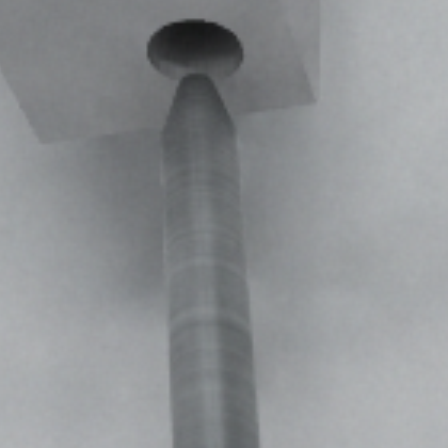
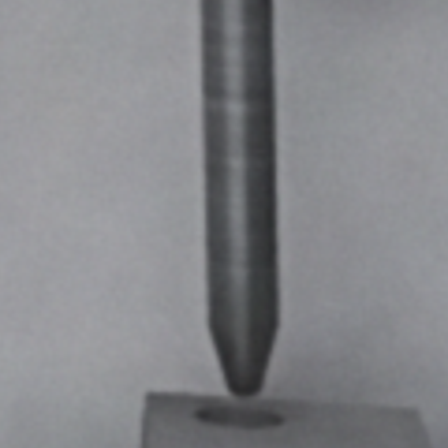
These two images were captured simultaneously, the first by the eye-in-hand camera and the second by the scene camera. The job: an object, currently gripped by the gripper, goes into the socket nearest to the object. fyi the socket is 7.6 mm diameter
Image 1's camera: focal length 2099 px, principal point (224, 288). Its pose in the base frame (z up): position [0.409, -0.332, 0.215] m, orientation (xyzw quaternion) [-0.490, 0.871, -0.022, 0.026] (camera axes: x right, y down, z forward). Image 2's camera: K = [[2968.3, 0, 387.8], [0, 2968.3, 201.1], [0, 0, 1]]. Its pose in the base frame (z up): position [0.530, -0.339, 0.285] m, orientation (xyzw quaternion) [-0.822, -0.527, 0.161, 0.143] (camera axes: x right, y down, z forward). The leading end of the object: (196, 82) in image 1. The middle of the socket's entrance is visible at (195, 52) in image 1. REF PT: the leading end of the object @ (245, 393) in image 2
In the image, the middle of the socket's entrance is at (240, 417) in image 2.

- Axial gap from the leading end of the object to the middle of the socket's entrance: 2 mm
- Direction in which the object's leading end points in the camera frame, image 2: [0.01, 0.98, 0.18]
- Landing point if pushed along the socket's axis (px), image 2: (243, 413)
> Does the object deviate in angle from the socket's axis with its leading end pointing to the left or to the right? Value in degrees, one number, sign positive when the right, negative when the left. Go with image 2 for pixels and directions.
5
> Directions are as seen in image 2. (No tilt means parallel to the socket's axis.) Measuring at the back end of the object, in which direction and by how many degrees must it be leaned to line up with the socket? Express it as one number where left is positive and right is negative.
-5°
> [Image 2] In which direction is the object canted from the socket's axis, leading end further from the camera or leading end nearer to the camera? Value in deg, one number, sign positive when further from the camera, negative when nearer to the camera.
2
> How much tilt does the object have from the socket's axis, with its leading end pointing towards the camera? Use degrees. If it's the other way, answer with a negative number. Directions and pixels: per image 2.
-2
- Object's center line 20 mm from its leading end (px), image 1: (207, 283)
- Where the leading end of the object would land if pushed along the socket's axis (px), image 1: (197, 66)
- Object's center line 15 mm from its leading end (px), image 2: (241, 218)
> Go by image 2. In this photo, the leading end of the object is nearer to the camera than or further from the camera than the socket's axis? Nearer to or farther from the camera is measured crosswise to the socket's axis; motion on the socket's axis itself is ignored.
Further
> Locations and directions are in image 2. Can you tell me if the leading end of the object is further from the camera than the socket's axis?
Yes
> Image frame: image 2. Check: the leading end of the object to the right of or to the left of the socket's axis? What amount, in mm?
0 mm
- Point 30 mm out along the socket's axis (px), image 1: (176, 377)
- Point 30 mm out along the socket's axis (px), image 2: (267, 61)
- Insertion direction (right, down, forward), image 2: [-0.08, 0.99, 0.14]
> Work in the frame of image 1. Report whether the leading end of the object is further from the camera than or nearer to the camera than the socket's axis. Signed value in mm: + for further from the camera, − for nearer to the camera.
2
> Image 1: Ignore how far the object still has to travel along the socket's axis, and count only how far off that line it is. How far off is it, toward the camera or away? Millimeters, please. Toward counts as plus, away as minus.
-2 mm
